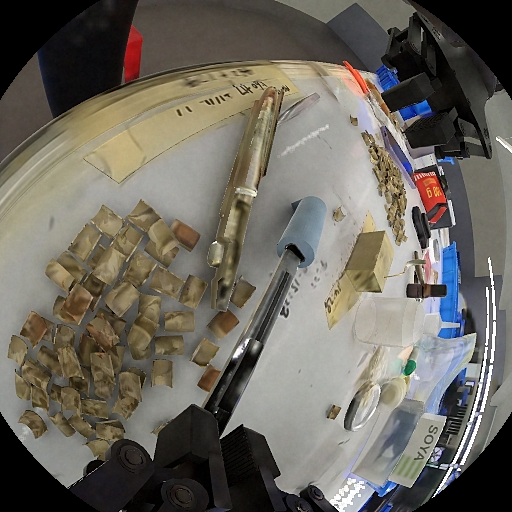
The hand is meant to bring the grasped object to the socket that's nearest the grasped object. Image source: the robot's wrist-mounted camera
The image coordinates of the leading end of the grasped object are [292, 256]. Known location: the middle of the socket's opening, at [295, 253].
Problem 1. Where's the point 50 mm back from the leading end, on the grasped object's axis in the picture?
[252, 343]
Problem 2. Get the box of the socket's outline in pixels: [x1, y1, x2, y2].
[286, 244, 303, 261]
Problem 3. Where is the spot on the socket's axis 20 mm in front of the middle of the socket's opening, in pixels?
[283, 281]
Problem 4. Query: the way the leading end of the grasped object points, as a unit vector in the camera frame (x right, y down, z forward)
[0.40, -0.63, 0.67]
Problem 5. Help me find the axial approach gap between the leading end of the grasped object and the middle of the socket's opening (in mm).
1.0 mm
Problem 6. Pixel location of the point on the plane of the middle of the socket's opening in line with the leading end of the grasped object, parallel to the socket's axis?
[292, 255]
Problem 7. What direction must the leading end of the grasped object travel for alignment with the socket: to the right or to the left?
Right
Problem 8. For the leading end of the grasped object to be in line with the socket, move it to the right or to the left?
Right
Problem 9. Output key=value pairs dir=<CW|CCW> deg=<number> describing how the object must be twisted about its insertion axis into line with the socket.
dir=CW deg=11
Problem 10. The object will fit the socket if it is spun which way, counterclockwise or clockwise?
clockwise
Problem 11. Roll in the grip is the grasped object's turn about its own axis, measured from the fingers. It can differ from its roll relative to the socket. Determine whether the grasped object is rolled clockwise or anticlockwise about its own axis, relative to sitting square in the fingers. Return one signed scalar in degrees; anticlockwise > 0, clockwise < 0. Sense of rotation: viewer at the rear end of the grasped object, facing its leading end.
3
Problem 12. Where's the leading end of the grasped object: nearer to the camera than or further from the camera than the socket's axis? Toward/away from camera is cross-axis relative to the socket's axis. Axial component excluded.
Further
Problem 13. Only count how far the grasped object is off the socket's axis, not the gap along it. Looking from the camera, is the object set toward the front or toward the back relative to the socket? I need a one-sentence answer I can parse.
It is set toward the back.
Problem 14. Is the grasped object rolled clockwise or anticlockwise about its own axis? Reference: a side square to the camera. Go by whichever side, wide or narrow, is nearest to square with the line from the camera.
Clockwise
